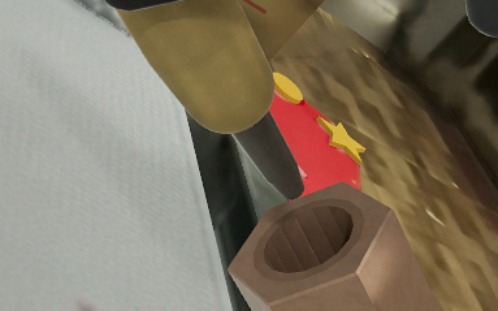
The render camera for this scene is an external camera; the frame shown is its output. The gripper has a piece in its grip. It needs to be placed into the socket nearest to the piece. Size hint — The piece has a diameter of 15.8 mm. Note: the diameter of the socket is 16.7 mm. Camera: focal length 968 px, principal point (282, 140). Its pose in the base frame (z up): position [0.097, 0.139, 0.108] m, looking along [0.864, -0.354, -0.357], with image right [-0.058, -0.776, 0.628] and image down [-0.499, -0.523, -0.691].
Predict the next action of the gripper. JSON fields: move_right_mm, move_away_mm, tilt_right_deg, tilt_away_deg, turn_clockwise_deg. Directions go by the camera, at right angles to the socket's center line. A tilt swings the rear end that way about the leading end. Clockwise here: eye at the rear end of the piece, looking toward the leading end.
{"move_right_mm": -1.7, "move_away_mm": 3.7, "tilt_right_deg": 4, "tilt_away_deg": 0, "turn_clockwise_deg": 0}
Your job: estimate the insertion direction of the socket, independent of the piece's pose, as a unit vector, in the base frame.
[0.00, -0.89, -0.46]
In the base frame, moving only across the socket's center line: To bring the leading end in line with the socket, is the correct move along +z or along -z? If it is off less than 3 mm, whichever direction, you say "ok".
ok
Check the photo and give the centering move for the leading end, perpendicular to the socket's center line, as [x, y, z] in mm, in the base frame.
[3.3, 1.1, -2.1]
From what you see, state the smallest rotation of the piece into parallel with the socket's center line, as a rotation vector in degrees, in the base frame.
[4, 0, 0]
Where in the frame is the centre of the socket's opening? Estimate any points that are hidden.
(307, 238)
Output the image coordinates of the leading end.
(295, 193)
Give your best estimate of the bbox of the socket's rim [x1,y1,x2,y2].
[263, 206, 353, 272]
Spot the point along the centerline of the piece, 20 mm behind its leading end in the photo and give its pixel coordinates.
(235, 98)
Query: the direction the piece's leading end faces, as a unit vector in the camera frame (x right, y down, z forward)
[0.47, 0.75, 0.47]
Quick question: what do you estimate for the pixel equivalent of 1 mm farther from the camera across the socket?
3.3
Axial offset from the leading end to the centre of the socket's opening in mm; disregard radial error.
11.4 mm
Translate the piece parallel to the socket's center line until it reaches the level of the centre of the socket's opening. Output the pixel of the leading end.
(322, 244)
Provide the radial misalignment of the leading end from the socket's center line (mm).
4.0
